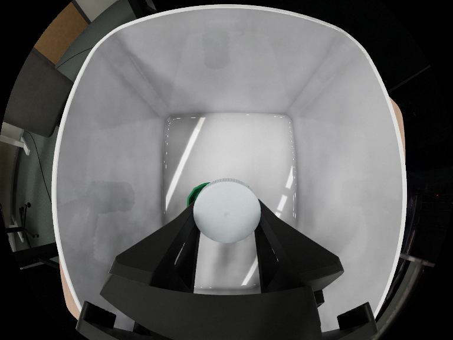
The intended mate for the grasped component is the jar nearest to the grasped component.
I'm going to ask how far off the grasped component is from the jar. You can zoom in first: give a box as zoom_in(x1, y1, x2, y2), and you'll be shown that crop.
zoom_in(170, 170, 300, 300)
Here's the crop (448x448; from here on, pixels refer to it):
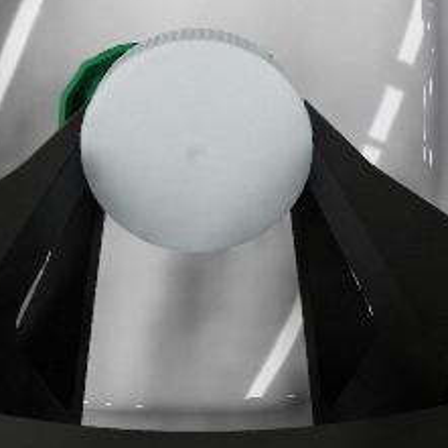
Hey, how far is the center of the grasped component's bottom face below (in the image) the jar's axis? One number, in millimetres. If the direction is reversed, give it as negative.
0
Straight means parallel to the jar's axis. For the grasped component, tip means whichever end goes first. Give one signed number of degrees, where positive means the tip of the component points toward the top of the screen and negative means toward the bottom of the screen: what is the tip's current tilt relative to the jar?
13.8
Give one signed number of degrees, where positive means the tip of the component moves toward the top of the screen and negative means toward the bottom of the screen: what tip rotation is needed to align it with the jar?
-13.8
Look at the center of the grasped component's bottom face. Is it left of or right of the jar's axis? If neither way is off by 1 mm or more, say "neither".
right
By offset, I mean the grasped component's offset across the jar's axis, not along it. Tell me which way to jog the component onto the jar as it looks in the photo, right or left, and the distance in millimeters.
Left, 13 millimeters
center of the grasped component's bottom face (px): (196, 136)
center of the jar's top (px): (134, 123)
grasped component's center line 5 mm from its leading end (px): (196, 146)
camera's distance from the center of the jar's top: 11.9 cm
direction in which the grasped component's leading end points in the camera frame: [0.01, -0.12, 0.99]
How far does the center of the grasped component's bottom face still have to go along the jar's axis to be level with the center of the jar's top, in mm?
Hard to tell from nearly end-on: about 14 to 26 mm. A look from the side would help.
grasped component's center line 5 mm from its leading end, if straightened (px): (196, 140)
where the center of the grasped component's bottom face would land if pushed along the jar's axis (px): (196, 126)
